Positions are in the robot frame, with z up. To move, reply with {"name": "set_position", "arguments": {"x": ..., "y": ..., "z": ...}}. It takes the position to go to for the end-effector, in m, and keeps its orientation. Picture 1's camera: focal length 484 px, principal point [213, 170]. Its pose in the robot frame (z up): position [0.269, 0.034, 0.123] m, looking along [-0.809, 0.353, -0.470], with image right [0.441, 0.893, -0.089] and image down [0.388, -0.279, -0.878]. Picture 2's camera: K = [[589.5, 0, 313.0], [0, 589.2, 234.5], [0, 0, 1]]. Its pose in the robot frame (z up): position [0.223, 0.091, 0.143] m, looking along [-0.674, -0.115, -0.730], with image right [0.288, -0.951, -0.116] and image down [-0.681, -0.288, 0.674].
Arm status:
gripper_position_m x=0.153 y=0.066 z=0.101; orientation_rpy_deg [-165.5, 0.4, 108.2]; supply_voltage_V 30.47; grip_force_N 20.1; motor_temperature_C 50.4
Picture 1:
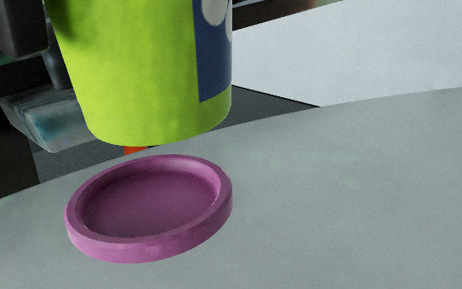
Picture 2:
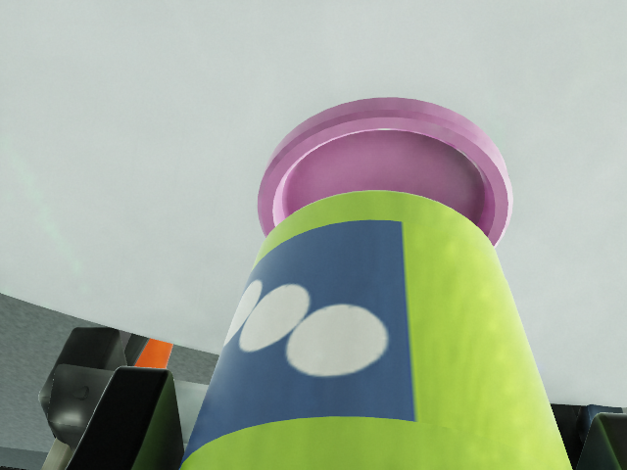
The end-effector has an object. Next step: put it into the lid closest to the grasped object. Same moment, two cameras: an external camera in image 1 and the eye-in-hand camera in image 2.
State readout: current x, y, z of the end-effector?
x=0.153 y=0.066 z=0.101
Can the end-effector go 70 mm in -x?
{"name": "set_position", "arguments": {"x": 0.083, "y": 0.066, "z": 0.101}}
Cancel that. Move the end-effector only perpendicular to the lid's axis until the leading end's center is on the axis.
{"name": "set_position", "arguments": {"x": 0.143, "y": 0.062, "z": 0.101}}
